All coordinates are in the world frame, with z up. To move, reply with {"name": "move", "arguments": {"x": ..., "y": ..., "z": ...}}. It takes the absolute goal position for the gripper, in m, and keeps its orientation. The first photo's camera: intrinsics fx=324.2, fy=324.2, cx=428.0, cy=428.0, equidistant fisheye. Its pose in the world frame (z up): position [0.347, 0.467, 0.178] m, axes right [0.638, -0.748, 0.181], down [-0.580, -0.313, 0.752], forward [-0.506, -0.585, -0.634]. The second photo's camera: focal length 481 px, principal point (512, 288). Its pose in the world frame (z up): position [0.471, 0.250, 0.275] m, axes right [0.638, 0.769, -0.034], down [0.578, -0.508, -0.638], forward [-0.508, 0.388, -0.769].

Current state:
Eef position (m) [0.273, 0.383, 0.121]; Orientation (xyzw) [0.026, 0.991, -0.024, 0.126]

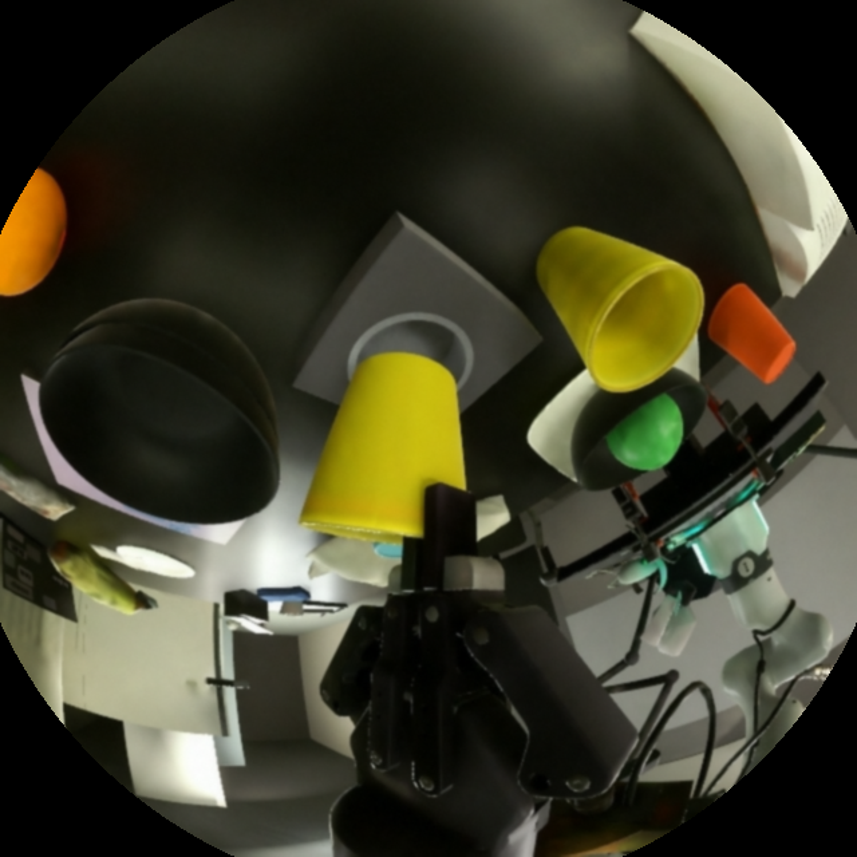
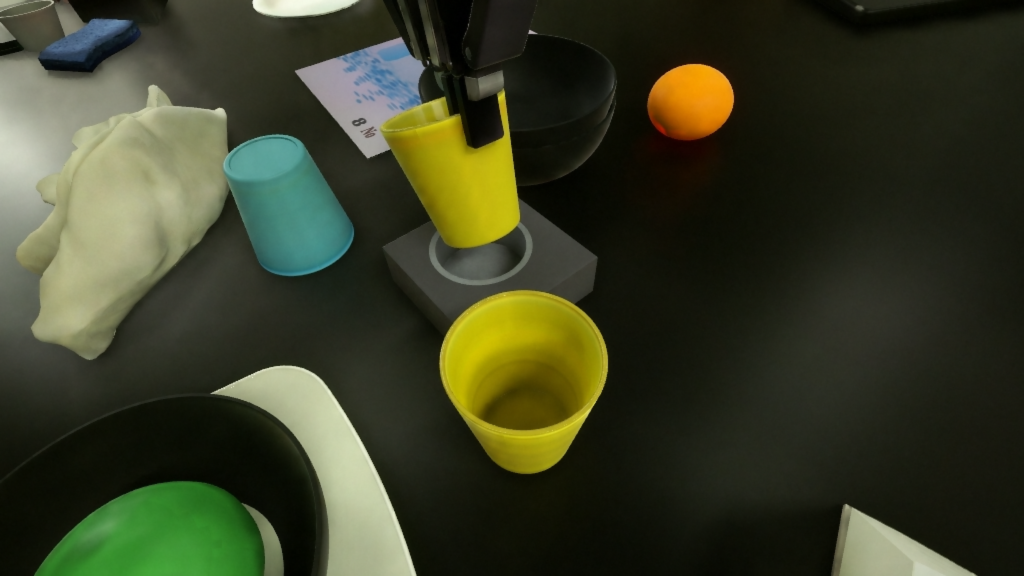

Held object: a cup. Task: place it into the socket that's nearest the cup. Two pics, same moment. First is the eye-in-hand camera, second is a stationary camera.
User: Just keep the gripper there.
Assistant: {"name": "move", "arguments": {"x": 0.273, "y": 0.383, "z": 0.121}}
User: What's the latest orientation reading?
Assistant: [0.026, 0.991, -0.024, 0.126]
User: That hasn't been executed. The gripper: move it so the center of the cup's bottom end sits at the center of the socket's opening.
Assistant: {"name": "move", "arguments": {"x": 0.276, "y": 0.378, "z": 0.110}}
